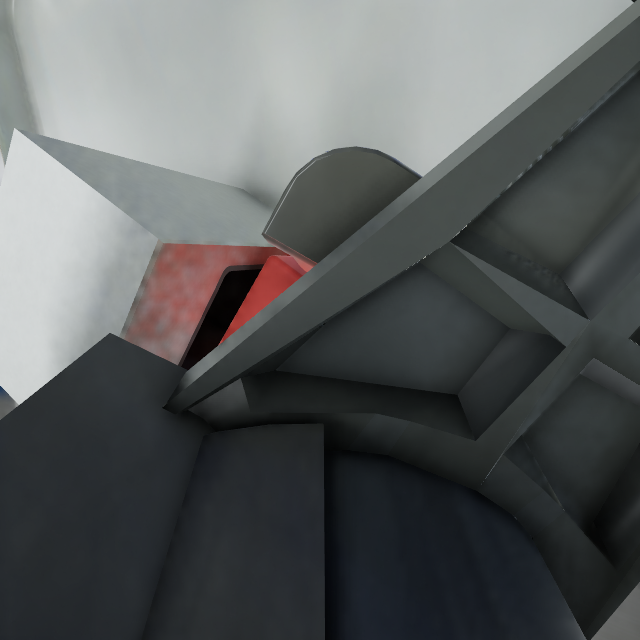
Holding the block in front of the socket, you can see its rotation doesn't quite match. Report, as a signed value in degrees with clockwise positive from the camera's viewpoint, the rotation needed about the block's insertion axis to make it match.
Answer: -2 degrees
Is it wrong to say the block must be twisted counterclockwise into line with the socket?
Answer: No
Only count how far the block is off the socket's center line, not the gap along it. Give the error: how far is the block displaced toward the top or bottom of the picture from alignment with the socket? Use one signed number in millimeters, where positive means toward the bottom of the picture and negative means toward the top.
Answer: -10.1 mm
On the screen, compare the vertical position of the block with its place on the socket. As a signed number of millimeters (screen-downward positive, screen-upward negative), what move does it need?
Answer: +10.1 mm
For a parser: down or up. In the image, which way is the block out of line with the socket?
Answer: up
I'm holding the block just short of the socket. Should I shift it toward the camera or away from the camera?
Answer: I should shift it toward the camera.
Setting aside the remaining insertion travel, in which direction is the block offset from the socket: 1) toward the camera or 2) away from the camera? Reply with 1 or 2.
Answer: 2
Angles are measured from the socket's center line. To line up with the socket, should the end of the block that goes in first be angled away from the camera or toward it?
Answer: away
